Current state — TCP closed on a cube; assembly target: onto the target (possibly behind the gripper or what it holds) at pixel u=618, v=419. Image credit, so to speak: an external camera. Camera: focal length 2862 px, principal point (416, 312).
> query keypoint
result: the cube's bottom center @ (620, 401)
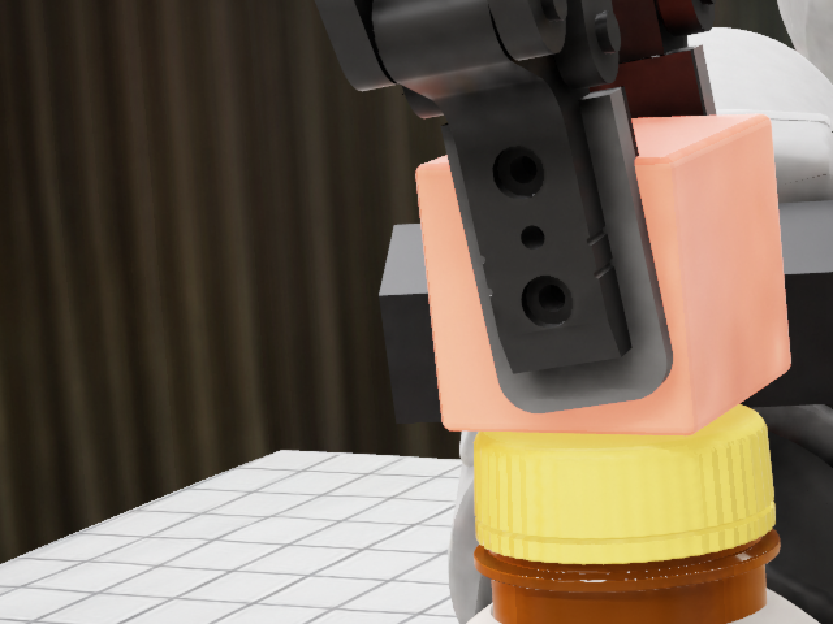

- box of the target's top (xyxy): [476, 393, 761, 449]
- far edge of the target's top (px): (617, 394)
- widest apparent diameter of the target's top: 285 px
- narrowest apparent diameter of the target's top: 54 px
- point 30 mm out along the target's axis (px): (605, 192)
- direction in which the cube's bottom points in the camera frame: [0.11, 0.98, 0.19]
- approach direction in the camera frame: [0.07, 0.99, 0.15]
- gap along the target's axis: 2 mm
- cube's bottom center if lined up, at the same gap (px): (617, 402)
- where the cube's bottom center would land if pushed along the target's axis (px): (621, 418)

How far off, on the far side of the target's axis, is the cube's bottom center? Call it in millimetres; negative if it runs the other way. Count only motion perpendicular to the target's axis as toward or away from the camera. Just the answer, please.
1

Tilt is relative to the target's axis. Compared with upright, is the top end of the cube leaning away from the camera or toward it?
toward

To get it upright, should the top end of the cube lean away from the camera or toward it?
away

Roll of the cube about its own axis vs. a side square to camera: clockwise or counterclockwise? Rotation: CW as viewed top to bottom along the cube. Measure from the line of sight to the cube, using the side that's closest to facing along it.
clockwise

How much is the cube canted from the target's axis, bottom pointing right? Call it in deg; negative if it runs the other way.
2

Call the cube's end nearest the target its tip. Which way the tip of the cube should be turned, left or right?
It should be turned to the left.

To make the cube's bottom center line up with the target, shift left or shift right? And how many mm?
0 mm
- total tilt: 3°
